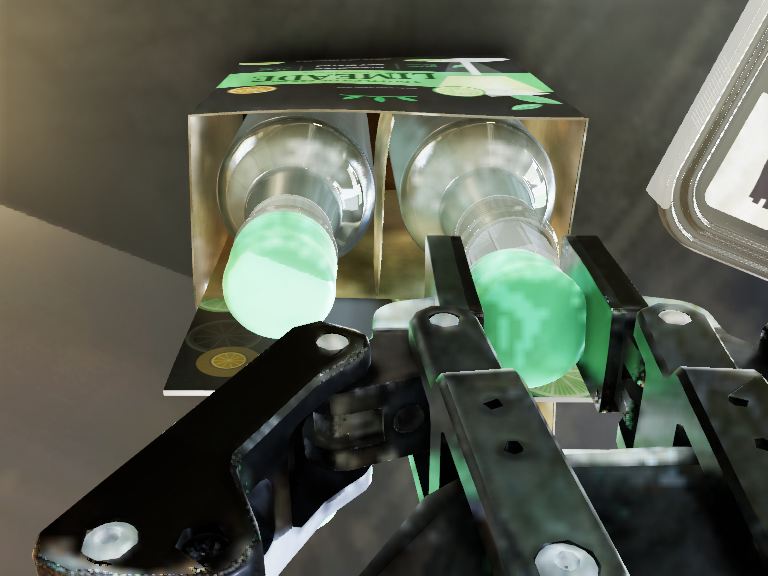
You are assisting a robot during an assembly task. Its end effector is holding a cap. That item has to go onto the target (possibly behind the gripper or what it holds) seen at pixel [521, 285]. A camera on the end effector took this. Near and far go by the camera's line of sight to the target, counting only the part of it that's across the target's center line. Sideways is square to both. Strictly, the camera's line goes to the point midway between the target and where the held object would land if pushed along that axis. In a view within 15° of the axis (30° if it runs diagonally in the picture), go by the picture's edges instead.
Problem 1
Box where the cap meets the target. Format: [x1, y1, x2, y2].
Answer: [410, 210, 610, 410]
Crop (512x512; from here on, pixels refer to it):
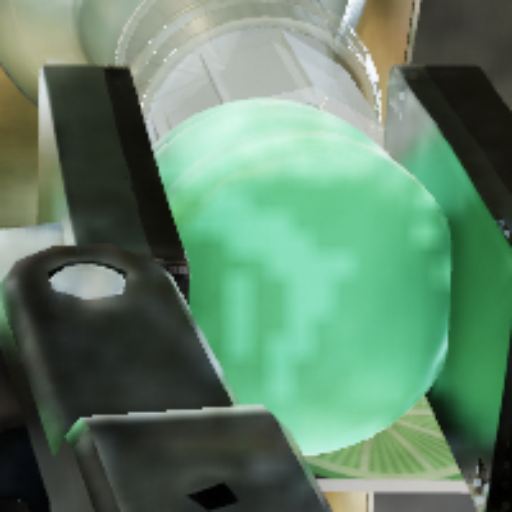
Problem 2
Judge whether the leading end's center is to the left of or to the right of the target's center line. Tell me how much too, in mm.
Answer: Left, 4.1 mm
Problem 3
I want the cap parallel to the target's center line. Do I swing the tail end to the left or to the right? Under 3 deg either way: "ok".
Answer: Left
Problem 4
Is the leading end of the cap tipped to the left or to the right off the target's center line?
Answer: Left
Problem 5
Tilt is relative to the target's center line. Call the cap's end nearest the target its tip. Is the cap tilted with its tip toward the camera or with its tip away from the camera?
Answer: It's tilted 10° with its tip away from the camera.
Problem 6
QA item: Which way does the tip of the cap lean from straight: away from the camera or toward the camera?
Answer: The tip leans 10° away from the camera.
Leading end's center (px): (256, 243)
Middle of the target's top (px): (286, 192)
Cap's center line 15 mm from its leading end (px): (294, 292)
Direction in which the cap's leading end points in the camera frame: [-0.04, -0.23, 0.97]
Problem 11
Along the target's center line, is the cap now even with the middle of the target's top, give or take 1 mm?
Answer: No
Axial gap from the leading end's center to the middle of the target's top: 9.9 mm
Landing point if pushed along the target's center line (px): (235, 195)
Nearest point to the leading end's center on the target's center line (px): (309, 240)
